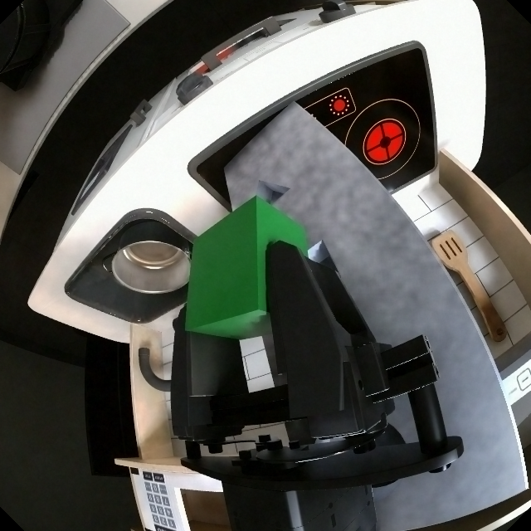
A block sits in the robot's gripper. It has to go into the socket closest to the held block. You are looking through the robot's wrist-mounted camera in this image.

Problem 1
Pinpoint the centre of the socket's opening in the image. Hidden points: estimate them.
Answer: (303, 298)
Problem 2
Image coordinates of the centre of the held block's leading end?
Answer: (271, 286)
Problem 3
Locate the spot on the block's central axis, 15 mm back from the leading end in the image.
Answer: (243, 276)
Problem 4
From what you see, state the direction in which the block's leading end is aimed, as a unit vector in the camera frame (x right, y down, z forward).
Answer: [0.68, 0.31, 0.66]
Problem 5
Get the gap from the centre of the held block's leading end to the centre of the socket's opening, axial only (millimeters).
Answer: 26
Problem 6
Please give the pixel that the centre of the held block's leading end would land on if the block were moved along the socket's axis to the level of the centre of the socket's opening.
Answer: (306, 299)
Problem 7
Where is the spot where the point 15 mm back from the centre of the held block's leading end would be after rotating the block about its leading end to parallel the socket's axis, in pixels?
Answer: (244, 276)
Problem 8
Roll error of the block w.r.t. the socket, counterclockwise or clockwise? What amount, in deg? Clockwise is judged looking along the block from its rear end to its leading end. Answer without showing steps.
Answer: 15 degrees clockwise
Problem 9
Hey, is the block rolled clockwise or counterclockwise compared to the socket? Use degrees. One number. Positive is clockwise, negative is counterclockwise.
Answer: 15
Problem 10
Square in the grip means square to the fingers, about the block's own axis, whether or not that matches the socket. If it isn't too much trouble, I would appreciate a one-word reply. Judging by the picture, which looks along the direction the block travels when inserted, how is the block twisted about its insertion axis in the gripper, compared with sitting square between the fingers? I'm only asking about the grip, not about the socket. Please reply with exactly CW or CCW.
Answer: CW
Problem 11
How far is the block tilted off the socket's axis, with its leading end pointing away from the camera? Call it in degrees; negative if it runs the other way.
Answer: -1
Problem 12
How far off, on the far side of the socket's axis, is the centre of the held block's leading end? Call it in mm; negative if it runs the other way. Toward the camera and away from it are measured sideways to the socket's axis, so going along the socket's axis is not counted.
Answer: -2
